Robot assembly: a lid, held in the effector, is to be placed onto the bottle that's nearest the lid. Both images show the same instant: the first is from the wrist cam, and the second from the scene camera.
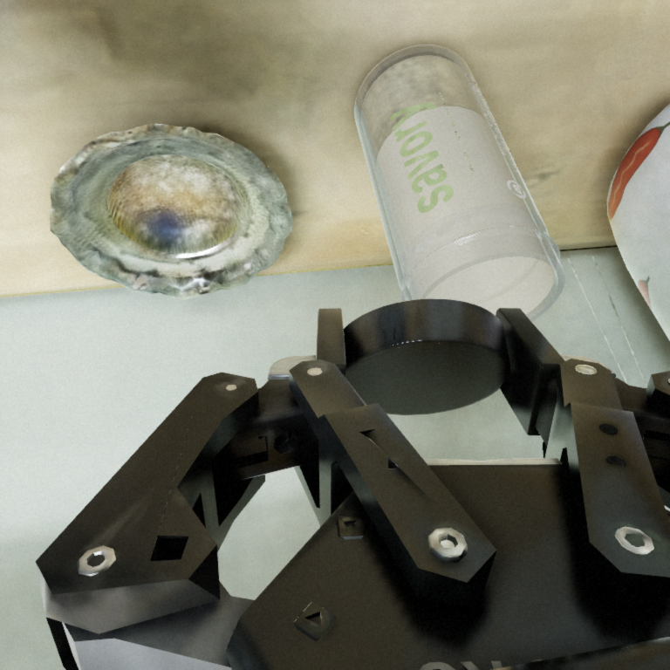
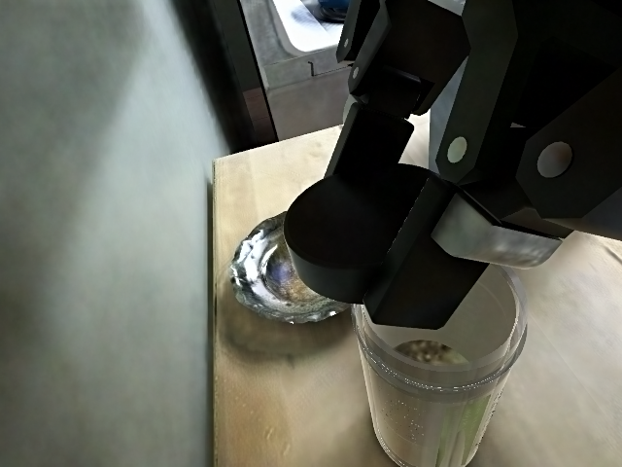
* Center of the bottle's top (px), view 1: [486, 303]
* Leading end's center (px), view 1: [418, 345]
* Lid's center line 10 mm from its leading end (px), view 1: [421, 374]
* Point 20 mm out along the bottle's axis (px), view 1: [508, 361]
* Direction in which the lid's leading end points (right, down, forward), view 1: [-0.03, -0.86, 0.51]
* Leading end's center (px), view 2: [372, 240]
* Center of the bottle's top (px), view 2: [435, 292]
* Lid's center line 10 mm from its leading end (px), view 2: [367, 214]
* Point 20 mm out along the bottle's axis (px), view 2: [439, 243]
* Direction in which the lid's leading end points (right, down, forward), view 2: [0.24, 0.76, 0.60]
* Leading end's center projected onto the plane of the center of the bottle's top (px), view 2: [373, 251]
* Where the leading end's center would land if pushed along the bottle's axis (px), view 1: [414, 330]
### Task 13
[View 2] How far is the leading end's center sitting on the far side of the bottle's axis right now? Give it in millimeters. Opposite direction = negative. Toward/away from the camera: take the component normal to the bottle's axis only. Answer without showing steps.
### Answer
15.1
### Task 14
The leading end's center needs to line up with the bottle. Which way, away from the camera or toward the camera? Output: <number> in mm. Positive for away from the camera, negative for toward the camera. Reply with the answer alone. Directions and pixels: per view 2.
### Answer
-15.1
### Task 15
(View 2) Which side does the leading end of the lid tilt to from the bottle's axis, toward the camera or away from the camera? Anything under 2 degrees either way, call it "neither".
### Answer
Toward
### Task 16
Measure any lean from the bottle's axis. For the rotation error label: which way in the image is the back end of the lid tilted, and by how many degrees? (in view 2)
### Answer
Left, 4°
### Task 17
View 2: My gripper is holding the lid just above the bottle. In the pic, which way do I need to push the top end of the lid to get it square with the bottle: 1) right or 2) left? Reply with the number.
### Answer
1
